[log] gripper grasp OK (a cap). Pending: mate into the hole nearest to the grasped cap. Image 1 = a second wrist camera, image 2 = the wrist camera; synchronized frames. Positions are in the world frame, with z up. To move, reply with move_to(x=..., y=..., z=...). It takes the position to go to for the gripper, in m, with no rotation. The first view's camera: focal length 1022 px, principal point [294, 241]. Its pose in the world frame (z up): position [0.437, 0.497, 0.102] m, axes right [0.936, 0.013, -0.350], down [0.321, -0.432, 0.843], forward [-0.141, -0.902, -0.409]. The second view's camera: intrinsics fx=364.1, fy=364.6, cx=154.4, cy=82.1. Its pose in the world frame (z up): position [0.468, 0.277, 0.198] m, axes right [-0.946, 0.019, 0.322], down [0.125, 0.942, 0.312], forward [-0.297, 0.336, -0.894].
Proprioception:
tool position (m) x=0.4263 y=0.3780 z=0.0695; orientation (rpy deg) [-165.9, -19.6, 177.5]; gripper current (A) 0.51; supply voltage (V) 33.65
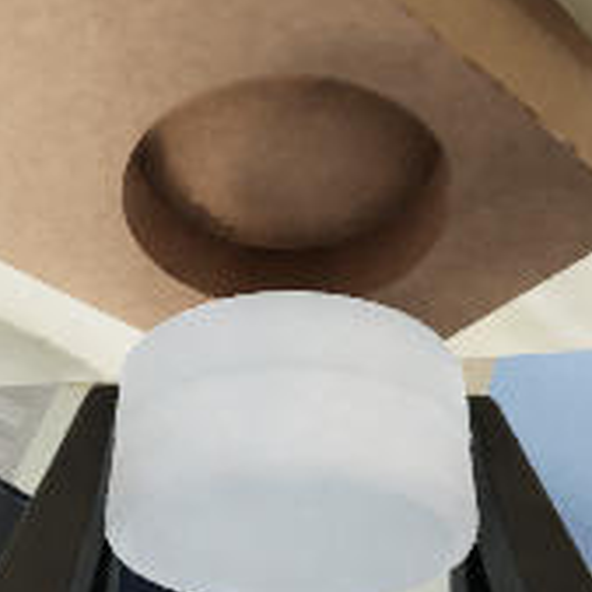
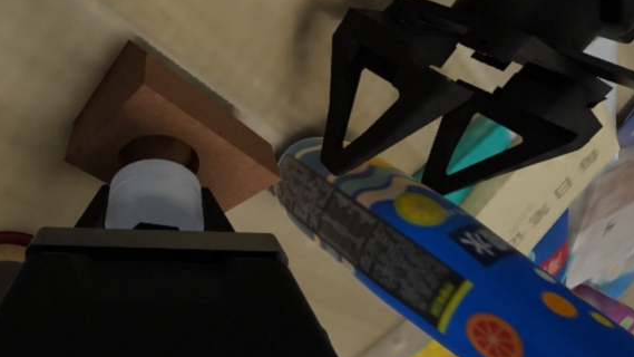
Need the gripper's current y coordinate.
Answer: 0.3780 m
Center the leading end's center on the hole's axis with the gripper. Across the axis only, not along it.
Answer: move_to(x=0.4252, y=0.3858, z=0.0674)
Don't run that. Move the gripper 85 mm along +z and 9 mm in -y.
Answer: move_to(x=0.4263, y=0.3690, z=0.1545)
